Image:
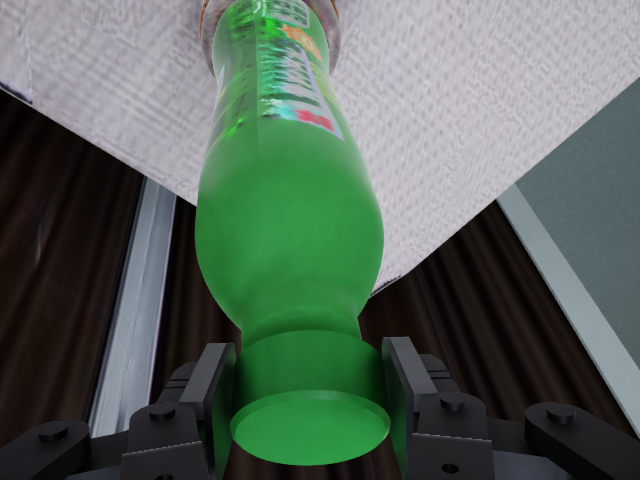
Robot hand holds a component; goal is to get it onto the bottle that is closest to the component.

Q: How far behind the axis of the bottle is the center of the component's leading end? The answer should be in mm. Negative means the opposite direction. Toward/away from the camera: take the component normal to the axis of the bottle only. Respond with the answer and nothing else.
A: -1.7
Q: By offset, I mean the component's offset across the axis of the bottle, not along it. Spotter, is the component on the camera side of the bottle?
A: Yes
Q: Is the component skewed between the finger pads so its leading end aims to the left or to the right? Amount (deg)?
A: 0 deg
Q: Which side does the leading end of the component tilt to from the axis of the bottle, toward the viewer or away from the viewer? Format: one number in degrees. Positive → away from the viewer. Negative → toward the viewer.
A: -9
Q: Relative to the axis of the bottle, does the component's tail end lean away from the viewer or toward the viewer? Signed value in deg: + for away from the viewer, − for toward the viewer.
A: 9
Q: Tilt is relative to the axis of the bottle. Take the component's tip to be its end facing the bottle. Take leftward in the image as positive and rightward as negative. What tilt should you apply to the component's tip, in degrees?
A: 5°
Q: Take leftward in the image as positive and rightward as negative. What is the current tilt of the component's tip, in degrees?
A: -5°
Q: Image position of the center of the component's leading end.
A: [309, 372]
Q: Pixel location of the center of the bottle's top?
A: [302, 353]
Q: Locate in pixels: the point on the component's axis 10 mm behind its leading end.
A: [310, 407]
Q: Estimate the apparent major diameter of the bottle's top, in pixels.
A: 118
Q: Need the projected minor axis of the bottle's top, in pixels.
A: 78
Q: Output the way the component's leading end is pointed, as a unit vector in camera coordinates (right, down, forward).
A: [-0.03, -0.73, 0.68]
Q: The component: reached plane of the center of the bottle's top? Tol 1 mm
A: no
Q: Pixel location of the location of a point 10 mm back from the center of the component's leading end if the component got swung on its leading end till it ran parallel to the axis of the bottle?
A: [312, 403]
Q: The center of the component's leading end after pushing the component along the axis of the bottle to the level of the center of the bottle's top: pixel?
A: [306, 349]
